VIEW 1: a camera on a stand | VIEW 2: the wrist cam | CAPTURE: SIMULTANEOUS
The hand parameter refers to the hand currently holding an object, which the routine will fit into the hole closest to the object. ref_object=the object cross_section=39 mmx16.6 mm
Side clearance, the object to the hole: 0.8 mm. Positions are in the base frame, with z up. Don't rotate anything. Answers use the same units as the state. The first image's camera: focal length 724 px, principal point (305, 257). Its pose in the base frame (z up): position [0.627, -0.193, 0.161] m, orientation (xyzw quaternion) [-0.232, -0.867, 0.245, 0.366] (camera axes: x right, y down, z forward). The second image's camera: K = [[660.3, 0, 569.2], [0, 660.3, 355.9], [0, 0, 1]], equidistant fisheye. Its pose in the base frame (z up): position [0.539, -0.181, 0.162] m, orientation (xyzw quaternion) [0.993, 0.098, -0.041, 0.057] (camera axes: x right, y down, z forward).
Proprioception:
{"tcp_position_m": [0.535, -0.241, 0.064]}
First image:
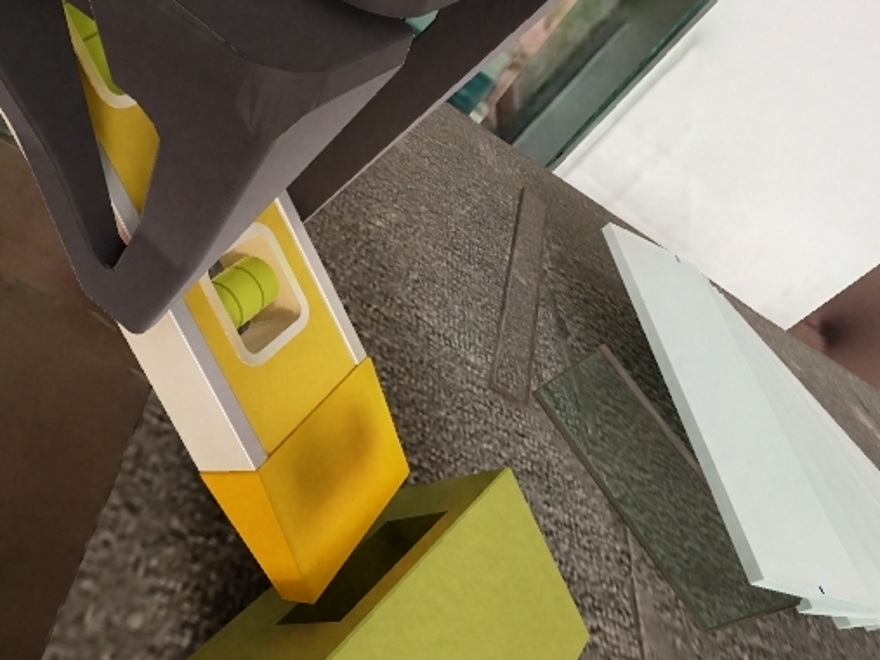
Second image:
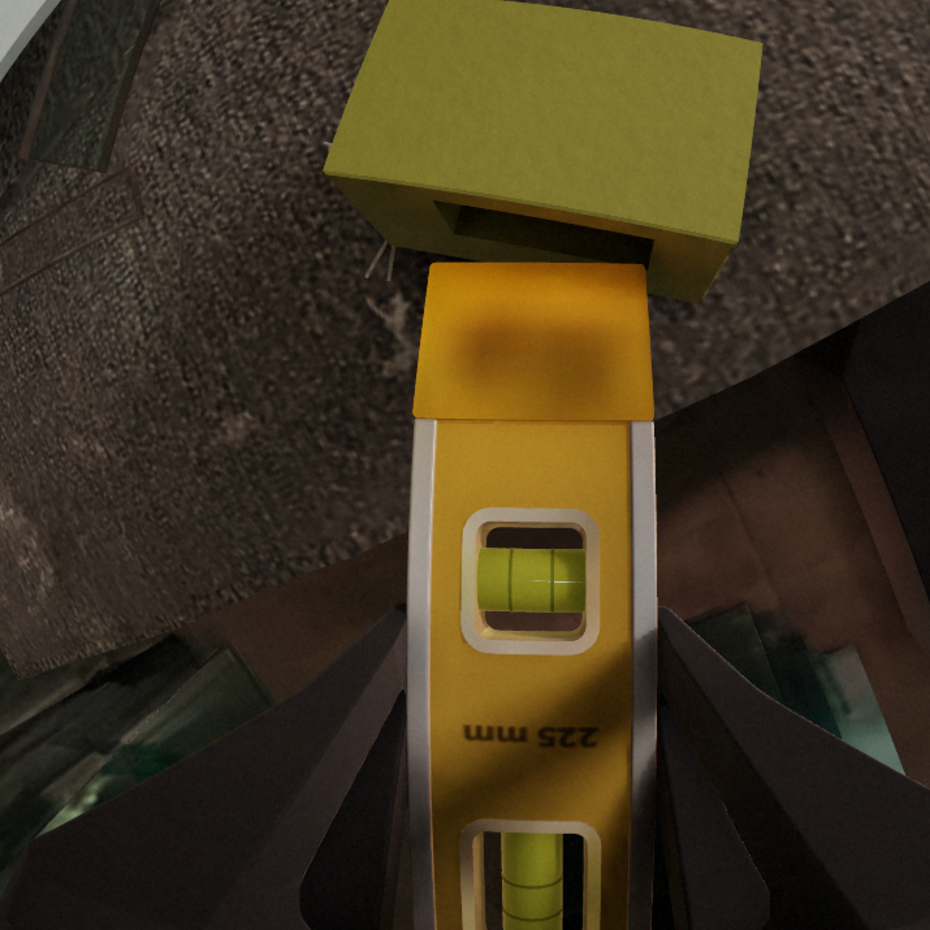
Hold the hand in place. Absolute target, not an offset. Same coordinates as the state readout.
[0.535, -0.241, 0.064]

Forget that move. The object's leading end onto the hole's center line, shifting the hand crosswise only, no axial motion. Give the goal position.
[0.535, -0.241, 0.064]
